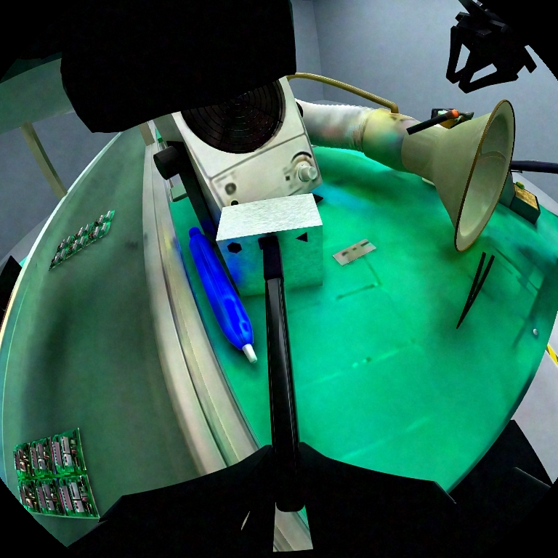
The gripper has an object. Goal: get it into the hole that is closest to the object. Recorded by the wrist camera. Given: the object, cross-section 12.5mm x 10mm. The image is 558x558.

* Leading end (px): [271, 245]
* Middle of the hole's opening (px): [268, 242]
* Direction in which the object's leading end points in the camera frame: [-0.06, -0.73, 0.68]
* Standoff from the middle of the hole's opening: 1 mm
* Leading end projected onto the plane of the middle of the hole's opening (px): [271, 244]
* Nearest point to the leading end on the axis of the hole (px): [268, 243]

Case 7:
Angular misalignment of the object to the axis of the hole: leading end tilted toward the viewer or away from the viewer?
Away

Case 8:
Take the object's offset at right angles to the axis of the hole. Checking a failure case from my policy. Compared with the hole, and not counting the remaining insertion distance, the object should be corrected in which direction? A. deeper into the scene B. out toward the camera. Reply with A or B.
B

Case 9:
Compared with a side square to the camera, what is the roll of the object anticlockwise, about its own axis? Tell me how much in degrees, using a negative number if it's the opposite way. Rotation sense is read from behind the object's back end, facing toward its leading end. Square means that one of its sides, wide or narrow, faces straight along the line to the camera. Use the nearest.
12

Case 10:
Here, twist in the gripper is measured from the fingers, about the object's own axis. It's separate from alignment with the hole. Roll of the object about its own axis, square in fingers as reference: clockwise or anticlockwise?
Anticlockwise
